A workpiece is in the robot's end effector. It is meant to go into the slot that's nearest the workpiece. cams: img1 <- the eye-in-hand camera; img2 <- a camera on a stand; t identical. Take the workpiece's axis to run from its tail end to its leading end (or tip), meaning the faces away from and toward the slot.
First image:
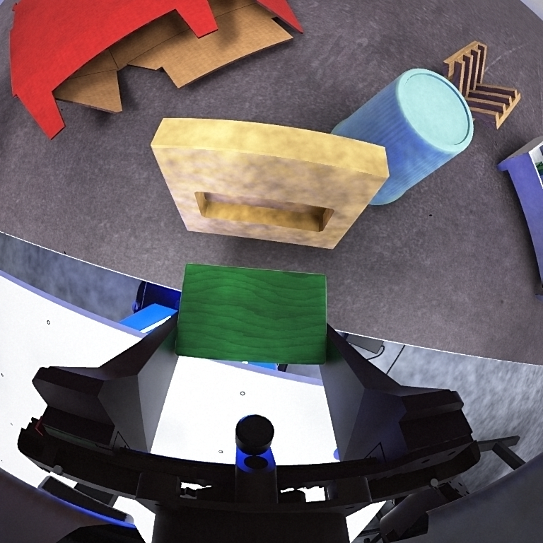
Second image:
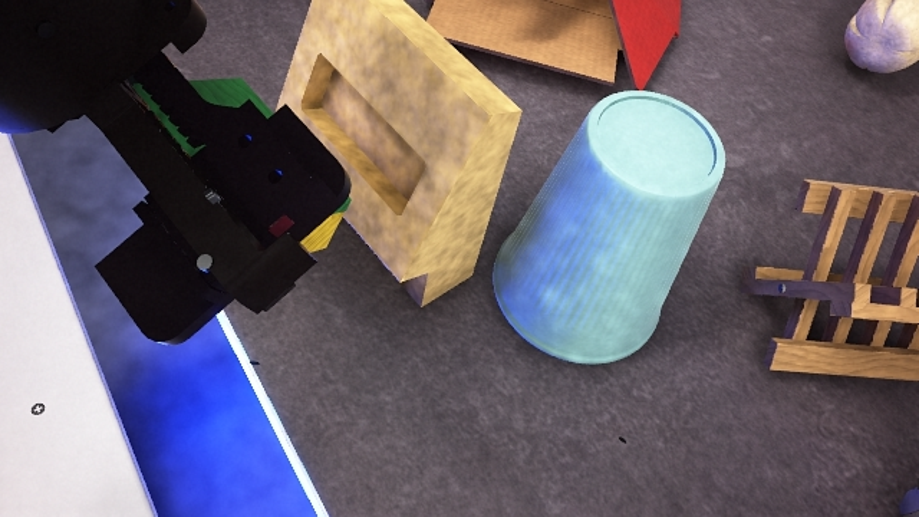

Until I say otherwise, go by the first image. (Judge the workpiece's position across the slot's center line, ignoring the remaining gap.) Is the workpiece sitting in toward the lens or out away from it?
out

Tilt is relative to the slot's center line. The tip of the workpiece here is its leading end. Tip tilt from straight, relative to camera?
2.2° away from the camera.

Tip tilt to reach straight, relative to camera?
2.2° toward the camera.

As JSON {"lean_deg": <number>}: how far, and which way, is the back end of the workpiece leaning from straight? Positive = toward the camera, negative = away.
{"lean_deg": 2.2}

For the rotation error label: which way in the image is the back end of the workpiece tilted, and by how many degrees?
Right, 3.3°

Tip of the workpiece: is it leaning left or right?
Left.

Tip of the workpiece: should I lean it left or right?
Right.
